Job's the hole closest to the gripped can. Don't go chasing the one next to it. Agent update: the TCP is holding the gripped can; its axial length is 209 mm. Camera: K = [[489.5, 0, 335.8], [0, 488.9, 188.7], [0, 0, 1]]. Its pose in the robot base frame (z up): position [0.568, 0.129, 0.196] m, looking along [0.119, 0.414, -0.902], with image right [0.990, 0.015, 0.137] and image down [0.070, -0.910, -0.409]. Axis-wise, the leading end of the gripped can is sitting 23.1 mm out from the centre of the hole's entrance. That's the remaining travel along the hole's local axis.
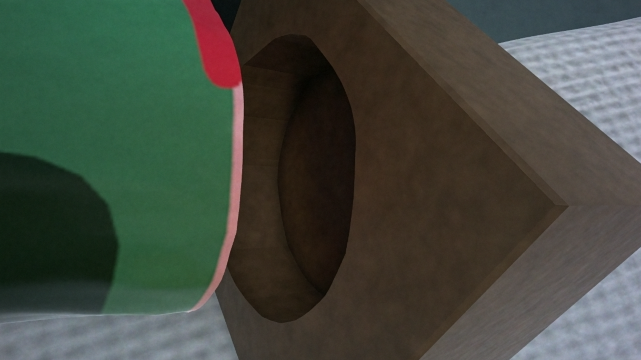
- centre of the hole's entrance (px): (269, 177)
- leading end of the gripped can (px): (183, 154)
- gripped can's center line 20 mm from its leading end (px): (90, 150)
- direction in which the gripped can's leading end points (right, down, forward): [0.81, 0.00, 0.59]
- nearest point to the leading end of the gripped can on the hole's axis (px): (183, 174)
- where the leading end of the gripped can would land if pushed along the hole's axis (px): (269, 159)
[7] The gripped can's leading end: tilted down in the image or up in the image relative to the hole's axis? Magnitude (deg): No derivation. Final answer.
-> 0.7 degrees up
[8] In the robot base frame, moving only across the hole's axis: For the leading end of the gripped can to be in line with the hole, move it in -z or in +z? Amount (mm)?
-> 2.1 mm -z
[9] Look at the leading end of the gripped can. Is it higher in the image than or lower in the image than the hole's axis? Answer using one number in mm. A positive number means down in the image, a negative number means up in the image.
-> -4.9
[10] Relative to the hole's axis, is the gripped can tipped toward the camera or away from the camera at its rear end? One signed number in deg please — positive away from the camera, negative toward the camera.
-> 1.3
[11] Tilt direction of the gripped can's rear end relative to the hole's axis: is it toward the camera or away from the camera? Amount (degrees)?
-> 1.3 degrees away
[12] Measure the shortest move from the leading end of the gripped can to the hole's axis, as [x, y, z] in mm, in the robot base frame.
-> [0.2, -4.4, -2.1]
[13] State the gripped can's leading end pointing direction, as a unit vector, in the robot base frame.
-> [0.87, 0.25, -0.42]
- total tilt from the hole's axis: 1.5 degrees
